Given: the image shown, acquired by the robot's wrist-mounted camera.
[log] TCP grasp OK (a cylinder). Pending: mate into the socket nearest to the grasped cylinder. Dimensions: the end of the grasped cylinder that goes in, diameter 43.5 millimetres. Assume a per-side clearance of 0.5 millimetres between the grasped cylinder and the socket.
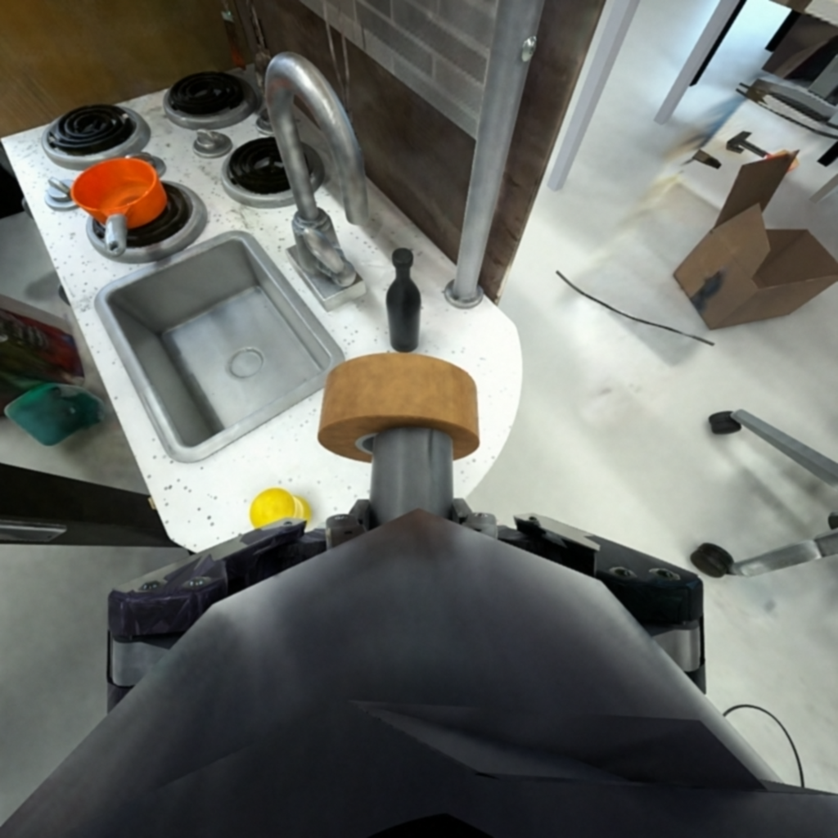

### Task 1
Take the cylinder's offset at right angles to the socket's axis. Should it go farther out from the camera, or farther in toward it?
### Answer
Farther out from the camera, 16.5 mm.
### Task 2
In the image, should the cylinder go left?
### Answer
Yes
